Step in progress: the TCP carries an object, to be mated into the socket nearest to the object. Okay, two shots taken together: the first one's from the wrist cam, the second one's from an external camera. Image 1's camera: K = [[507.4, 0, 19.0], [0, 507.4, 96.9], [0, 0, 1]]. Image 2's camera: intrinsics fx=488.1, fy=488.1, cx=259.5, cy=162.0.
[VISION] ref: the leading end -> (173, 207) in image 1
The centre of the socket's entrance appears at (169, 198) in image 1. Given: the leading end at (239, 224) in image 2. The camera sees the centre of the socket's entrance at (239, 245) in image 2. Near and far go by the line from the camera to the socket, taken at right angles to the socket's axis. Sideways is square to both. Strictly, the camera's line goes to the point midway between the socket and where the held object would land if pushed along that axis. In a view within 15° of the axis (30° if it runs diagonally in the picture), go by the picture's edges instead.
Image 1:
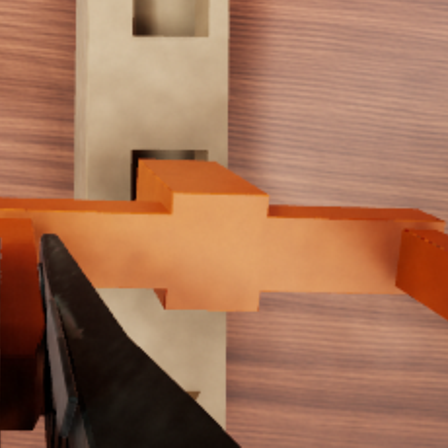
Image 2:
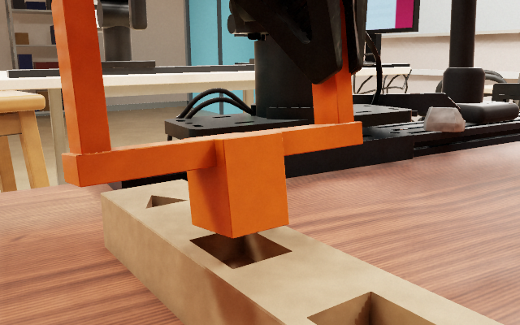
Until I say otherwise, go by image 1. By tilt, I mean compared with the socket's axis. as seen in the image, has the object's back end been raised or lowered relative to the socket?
it's been lowered.
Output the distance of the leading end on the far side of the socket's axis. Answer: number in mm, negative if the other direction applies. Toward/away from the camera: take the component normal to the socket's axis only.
-0.2
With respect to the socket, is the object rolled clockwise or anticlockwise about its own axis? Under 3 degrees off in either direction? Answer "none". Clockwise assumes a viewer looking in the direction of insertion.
none
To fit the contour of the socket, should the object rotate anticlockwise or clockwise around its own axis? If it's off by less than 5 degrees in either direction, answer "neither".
neither
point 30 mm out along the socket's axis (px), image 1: (208, 222)
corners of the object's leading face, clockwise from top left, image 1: (138, 158), (215, 160), (207, 255), (132, 253)
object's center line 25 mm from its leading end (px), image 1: (207, 243)
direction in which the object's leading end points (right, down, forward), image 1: [-0.02, -0.12, 0.99]
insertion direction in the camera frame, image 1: [-0.02, 0.01, 1.00]
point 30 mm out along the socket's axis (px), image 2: (237, 159)
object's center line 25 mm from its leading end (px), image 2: (232, 151)
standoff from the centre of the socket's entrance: 6.8 mm
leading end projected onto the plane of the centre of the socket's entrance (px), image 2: (239, 243)
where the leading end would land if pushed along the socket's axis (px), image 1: (166, 202)
